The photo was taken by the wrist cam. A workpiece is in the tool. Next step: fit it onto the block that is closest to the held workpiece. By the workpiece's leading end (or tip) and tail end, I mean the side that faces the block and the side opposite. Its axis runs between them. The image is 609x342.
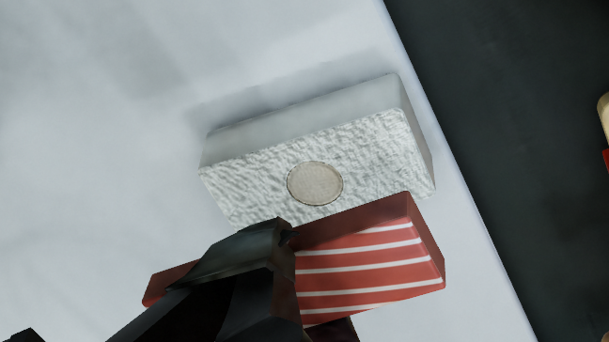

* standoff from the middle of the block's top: 52 mm
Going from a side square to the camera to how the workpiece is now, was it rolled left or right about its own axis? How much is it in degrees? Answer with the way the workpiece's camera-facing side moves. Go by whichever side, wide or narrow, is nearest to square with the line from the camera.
left, 35 degrees
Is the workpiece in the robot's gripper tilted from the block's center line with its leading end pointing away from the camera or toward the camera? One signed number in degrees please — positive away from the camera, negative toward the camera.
1
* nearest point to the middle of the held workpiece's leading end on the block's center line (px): (304, 301)
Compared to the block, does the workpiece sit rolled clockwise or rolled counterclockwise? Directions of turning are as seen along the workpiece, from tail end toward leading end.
counterclockwise
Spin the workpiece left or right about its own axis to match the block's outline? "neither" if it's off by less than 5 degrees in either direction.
neither
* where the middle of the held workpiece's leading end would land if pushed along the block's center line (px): (308, 151)
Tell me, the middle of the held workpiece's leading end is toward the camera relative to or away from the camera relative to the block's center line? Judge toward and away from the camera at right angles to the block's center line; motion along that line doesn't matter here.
toward
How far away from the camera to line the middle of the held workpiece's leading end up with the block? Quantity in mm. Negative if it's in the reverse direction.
13
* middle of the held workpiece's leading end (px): (293, 266)
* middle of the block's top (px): (317, 183)
